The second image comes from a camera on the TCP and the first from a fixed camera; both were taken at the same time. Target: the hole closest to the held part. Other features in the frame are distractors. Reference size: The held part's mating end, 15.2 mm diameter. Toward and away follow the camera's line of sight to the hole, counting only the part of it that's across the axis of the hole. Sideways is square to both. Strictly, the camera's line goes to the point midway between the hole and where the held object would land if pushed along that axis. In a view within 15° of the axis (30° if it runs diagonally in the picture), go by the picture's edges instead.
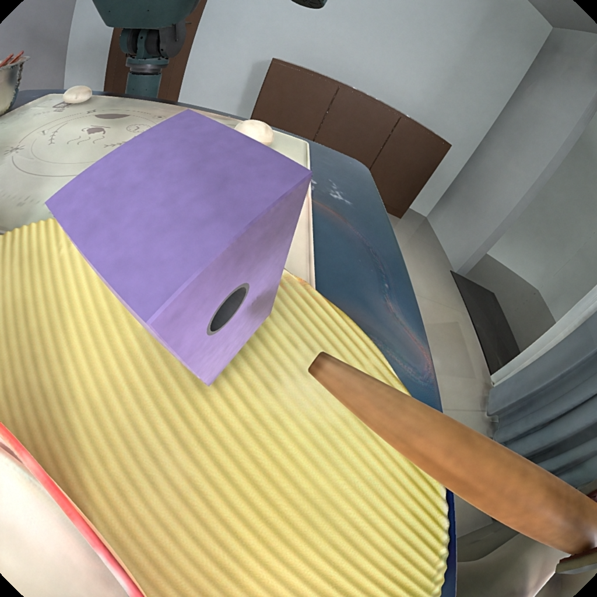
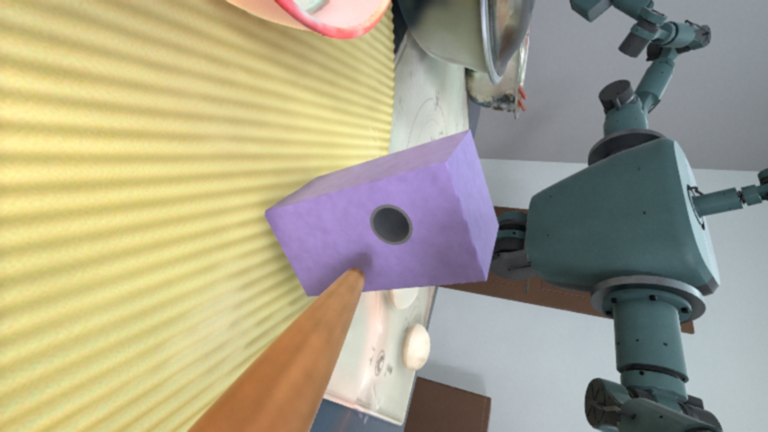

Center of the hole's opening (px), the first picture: [228, 309]
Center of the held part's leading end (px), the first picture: [314, 360]
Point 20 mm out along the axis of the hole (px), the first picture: [281, 350]
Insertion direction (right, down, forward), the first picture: [-0.80, -0.59, 0.10]
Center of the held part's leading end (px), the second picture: [356, 276]
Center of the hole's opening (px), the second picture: [390, 225]
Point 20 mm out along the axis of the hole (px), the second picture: [372, 248]
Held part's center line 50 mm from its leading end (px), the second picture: [285, 385]
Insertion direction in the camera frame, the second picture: [0.38, -0.44, 0.82]
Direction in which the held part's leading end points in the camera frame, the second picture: [0.28, -0.38, 0.88]
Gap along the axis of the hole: 30.1 mm
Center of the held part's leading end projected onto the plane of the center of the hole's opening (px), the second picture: [385, 237]
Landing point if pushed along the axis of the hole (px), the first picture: [239, 303]
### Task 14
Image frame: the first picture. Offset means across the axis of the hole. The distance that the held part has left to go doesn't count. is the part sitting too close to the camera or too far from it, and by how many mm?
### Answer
too far from the camera, 6.0 mm
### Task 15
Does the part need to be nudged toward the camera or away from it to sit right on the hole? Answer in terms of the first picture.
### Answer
Toward it
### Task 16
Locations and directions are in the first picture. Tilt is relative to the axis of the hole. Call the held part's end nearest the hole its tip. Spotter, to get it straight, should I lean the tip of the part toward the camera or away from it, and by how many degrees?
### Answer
Toward the camera, 8°
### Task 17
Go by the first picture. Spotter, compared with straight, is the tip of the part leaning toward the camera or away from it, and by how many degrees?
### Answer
Away from the camera, 8°
